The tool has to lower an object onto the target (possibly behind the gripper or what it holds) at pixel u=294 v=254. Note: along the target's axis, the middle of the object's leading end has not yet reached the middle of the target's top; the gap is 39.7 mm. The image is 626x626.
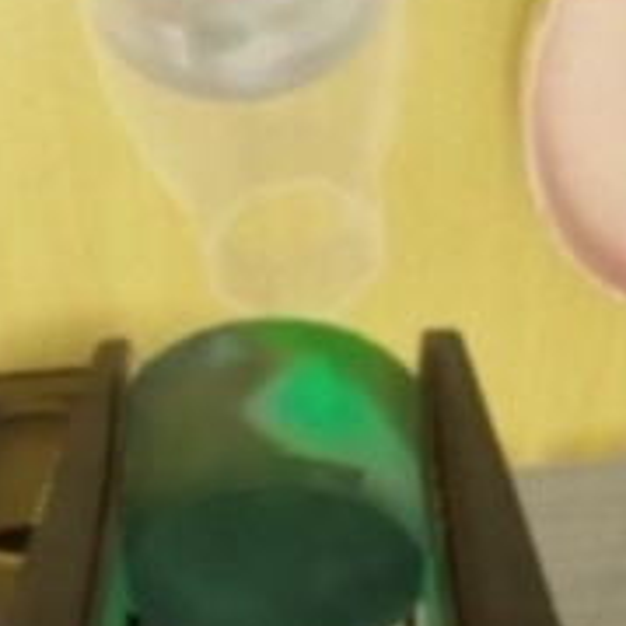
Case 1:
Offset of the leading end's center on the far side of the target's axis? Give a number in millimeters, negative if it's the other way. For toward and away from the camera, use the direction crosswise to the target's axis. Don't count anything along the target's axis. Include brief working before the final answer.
Leading end at (273, 437), target at (294, 254)
Gap along the axis ≈ 39.7 mm
Pushed straight on, it lands at (241, 205)
Its miss has a component of 56.4 px to the near side
Scale that way ≈ 6.25 px/mm
Offset = 56.4 / 6.25 = 9.0 mm
Answer: -9.0

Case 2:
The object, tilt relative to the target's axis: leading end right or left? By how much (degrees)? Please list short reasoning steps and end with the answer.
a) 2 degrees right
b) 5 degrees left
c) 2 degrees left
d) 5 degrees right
Leading end at (273, 437)
10 mm back along its center line: (274, 512)
If it were straight, that would be at (284, 513)
The difference has a component of 9.1 px left
At about 10.56 px/mm, that's 9.1 / 10.56 = 0.9 mm
Its rear end leans asin(0.9 / 10) = 5° that way, so its leading end points right
Answer: d
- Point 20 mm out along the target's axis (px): (313, 359)
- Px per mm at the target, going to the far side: 6.0
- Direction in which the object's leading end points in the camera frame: [0.01, -0.61, 0.79]
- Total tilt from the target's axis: 5 degrees
